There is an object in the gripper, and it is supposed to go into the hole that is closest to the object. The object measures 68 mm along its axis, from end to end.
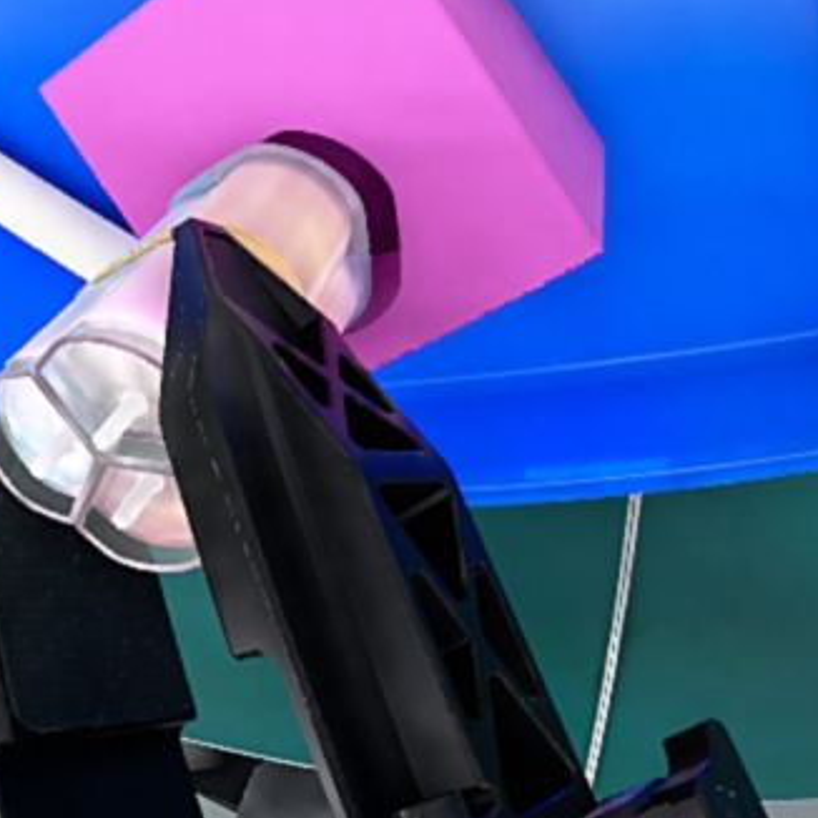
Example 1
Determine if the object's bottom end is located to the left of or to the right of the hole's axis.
Left
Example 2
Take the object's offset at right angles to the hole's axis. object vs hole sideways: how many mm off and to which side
5 mm, left
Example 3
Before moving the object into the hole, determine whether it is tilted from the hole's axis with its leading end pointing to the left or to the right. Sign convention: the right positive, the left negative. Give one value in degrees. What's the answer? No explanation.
-1
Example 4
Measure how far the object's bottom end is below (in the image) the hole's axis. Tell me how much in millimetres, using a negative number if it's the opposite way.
2
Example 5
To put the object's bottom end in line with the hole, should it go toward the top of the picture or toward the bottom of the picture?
Up
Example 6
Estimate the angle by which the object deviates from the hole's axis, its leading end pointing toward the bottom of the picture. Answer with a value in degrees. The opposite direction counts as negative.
-1
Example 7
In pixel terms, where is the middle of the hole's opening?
x=298, y=239
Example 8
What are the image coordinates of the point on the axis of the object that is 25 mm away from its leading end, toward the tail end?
x=219, y=313
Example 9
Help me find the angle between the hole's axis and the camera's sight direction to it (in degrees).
29
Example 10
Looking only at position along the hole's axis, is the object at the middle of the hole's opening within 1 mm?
Yes
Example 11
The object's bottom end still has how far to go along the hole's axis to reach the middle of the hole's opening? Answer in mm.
1 mm
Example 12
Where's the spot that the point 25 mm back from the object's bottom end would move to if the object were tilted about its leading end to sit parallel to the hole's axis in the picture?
x=215, y=311
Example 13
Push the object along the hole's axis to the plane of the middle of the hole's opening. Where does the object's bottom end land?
x=272, y=246
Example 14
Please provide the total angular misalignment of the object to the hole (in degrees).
1
